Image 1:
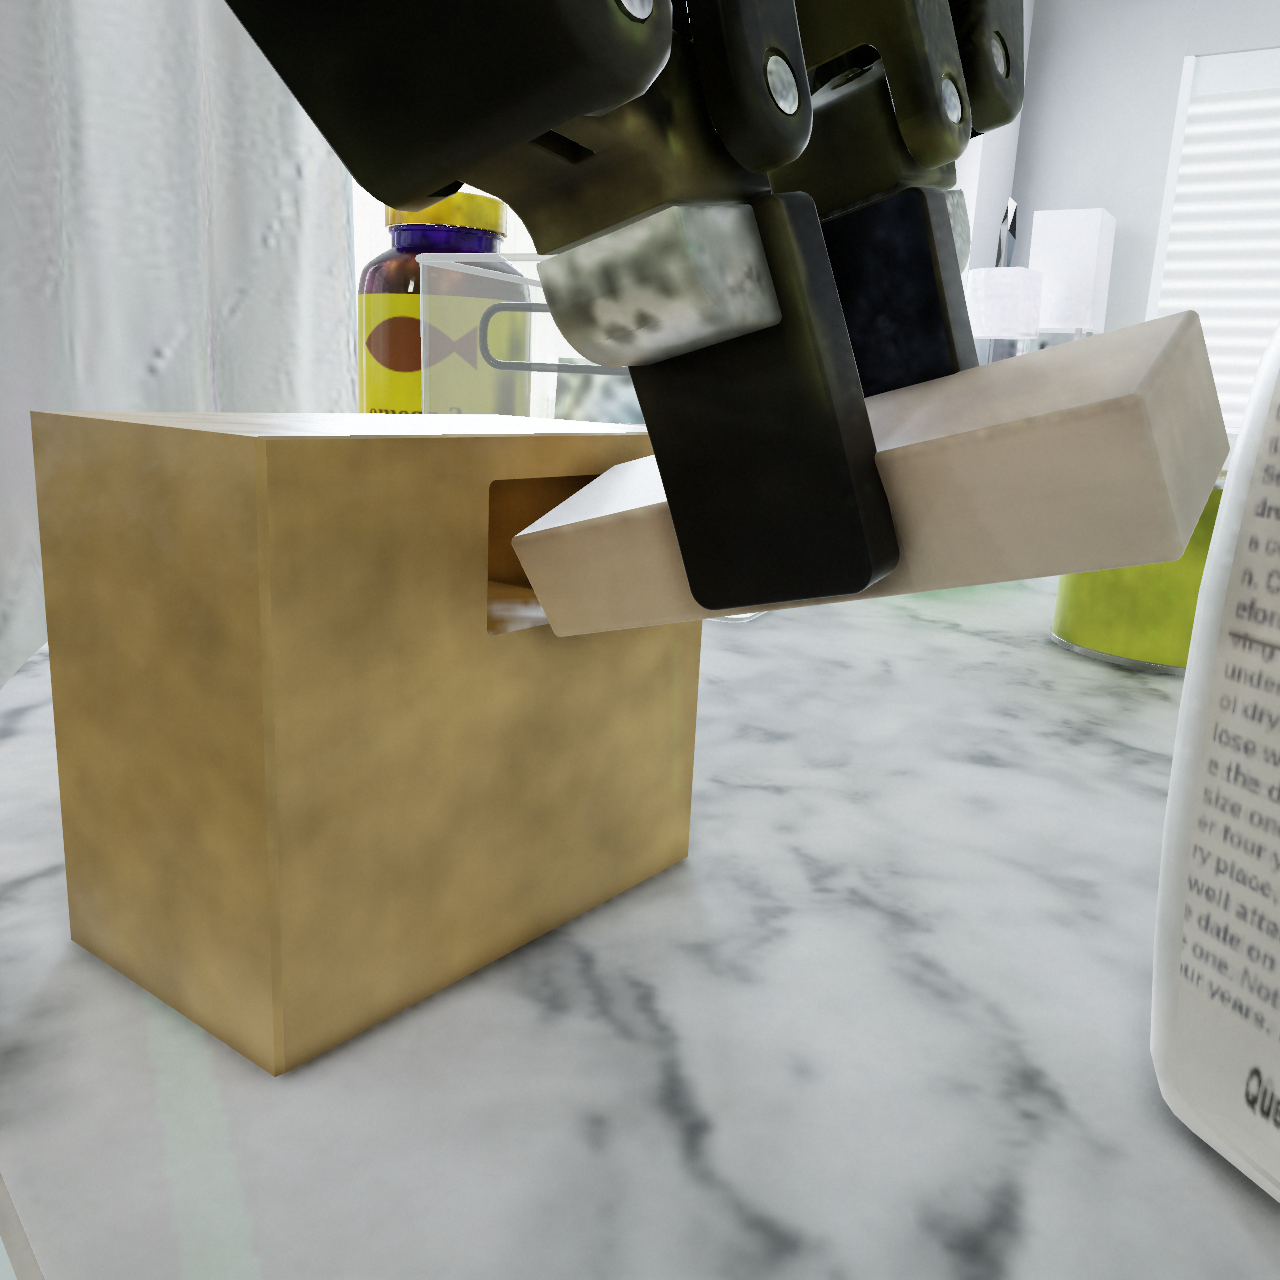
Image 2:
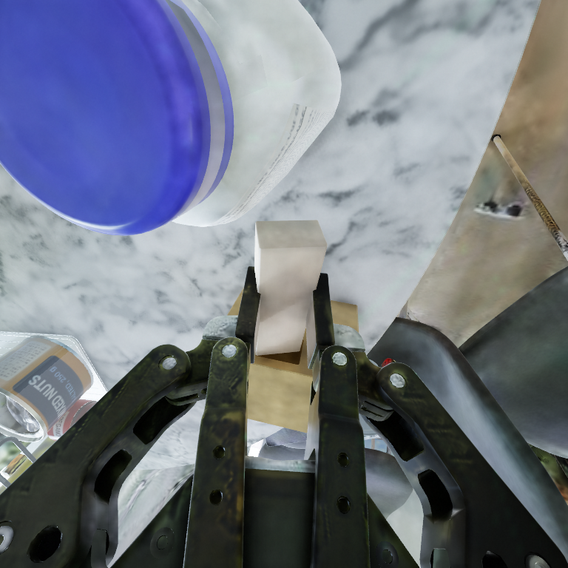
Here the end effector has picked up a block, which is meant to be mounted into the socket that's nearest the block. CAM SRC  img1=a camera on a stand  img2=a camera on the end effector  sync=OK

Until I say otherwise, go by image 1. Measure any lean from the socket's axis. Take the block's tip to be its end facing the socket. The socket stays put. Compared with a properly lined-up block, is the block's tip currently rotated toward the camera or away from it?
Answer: The tip is rotated 6.0° away from the camera.
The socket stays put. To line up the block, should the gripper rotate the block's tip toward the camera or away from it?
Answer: Rotate the tip 6.0° toward the camera.
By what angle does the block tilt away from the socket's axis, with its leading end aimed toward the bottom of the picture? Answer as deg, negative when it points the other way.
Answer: 14.9
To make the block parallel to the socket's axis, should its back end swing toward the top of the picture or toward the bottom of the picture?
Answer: down
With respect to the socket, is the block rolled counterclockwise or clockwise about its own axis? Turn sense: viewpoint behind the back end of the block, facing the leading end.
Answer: counterclockwise
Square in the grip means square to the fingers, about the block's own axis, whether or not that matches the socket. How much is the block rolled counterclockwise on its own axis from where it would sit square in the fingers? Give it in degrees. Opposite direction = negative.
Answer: 11.3
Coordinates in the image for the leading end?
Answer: (584, 548)
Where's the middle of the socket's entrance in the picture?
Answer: (564, 549)
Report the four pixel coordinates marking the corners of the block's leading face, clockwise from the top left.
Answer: (506, 540), (613, 464), (653, 555), (554, 639)
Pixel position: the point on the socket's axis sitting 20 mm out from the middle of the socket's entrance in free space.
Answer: (682, 569)
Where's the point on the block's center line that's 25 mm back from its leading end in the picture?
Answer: (731, 518)
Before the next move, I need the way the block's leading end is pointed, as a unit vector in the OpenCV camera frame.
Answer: [-0.75, 0.09, 0.66]
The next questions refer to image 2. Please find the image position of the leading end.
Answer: (276, 342)
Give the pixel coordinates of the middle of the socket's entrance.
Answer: (276, 346)
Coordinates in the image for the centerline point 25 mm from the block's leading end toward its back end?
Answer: (279, 316)
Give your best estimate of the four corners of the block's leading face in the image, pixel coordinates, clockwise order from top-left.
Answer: (253, 333), (295, 329), (300, 351), (255, 356)
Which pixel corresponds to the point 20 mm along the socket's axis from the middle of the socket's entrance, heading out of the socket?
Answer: (279, 318)
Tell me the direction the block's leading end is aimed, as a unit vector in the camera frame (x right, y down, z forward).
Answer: [-0.09, 0.67, 0.74]
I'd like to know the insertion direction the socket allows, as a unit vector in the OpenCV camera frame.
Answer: [-0.10, 0.85, 0.52]
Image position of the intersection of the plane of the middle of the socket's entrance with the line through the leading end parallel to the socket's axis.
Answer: (275, 347)
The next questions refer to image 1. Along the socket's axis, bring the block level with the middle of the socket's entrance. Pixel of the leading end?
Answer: (564, 545)
